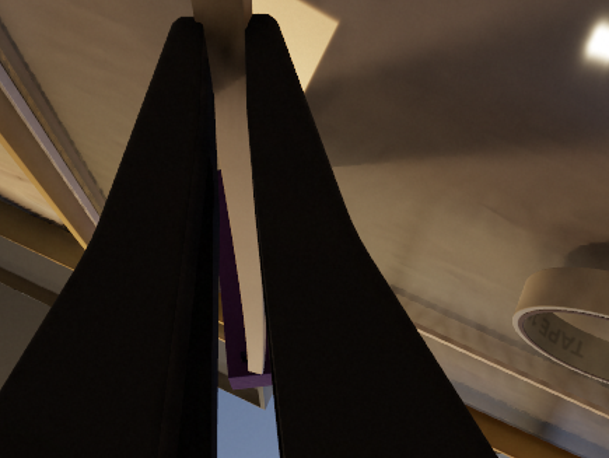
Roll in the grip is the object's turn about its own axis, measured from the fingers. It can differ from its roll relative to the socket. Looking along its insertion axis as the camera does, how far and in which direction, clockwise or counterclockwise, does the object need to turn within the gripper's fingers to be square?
It needs to turn 17° counterclockwise in the fingers.

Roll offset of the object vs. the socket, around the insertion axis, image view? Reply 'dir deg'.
cw 21

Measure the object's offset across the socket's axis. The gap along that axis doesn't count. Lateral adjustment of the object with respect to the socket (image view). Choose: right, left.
Left

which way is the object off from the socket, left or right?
right

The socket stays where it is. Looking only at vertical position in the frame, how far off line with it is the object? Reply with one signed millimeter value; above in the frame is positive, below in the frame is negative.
-5 mm

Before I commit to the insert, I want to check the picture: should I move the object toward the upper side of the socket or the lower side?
Move it toward the upper side in the picture.

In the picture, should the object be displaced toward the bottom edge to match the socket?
No
